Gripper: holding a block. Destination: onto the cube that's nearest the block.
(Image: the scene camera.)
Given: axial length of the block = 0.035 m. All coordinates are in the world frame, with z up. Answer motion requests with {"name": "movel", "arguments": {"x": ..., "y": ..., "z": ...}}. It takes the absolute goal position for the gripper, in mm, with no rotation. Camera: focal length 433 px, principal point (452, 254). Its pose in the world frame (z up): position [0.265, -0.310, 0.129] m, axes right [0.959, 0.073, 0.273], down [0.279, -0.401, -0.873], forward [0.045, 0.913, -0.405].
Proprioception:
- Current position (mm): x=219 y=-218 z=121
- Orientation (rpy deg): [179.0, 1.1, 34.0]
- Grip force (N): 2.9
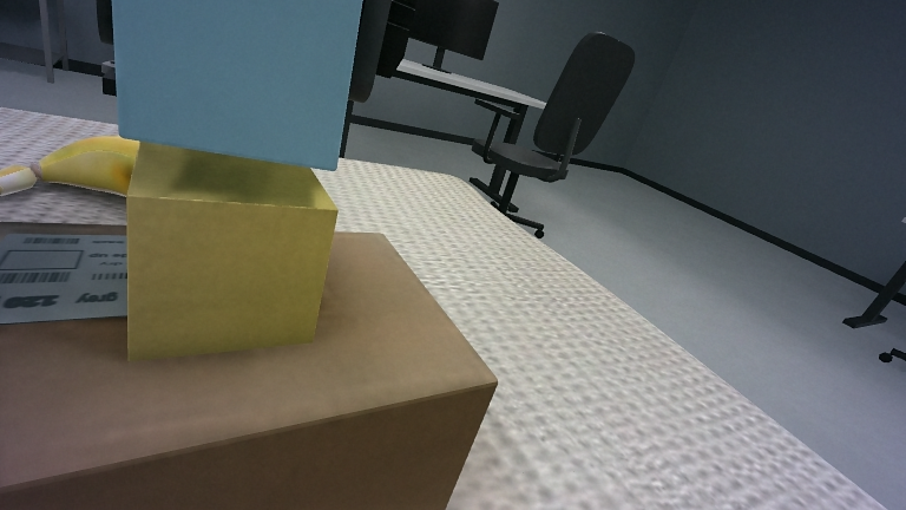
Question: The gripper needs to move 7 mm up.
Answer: {"name": "movel", "arguments": {"x": 219, "y": -218, "z": 128}}
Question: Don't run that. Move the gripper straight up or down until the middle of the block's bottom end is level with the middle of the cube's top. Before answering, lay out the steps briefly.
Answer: Now at x=219 y=-218 z=121
Move by x=0 y=0 z=-9
x: 219 + 0 = 219
y: -218 + 0 = -218
z: 121 - 9 = 112
Answer: {"name": "movel", "arguments": {"x": 219, "y": -218, "z": 112}}
